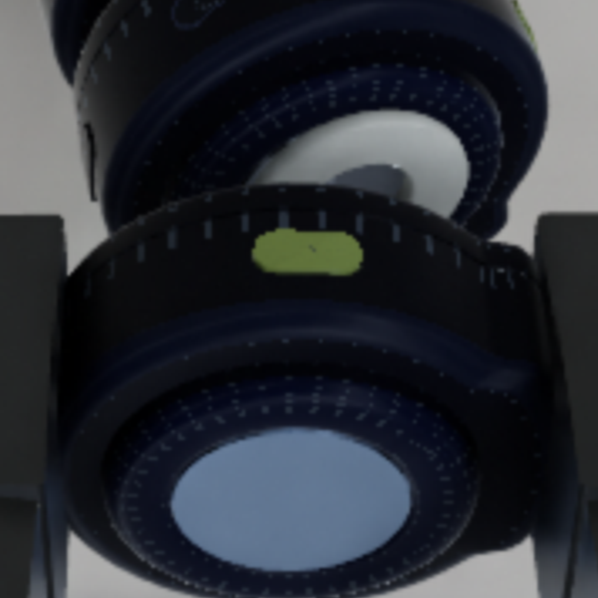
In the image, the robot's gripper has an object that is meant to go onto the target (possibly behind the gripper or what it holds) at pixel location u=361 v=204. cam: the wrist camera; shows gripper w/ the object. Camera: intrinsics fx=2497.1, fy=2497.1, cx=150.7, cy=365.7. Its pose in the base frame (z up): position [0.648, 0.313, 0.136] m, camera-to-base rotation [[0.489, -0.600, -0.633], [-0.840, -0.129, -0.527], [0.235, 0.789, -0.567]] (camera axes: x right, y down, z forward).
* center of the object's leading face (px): (300, 341)
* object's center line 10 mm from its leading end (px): (305, 474)
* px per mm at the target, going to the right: 16.2
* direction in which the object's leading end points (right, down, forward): [0.01, -0.78, 0.62]
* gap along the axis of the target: 0.75 cm
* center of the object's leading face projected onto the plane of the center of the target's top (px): (268, 246)
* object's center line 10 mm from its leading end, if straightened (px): (346, 474)
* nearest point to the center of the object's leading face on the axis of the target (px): (396, 297)
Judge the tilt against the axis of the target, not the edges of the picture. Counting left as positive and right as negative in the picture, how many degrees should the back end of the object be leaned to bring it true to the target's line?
-13°
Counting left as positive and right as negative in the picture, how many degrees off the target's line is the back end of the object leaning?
13°
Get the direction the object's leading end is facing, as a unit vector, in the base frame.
[0.08, -0.24, -0.97]
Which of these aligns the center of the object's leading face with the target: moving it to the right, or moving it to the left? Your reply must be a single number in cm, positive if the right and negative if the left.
0.63
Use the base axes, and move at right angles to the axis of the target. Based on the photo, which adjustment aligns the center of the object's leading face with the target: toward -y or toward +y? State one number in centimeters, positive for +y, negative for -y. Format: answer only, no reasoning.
-0.38
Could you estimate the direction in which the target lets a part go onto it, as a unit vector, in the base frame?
[0.00, 0.00, -1.00]
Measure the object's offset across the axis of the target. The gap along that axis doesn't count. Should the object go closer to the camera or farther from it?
Closer
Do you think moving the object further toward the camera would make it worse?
No
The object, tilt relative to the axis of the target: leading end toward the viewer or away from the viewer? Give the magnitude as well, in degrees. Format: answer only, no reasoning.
7° away
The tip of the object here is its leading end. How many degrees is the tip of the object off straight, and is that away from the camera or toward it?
7°, away from the camera
